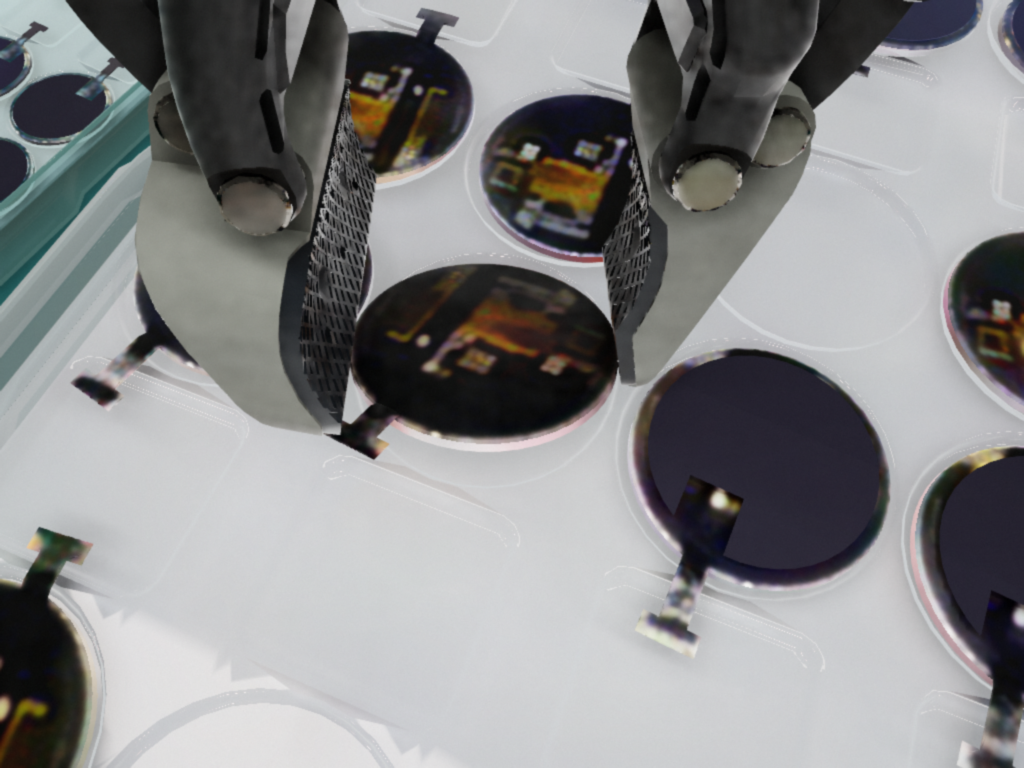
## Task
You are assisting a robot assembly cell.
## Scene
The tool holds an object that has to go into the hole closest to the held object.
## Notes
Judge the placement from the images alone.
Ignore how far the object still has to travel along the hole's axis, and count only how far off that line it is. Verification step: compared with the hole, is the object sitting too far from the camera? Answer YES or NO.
NO

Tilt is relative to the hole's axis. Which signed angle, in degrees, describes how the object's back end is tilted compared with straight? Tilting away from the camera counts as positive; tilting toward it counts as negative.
+18°
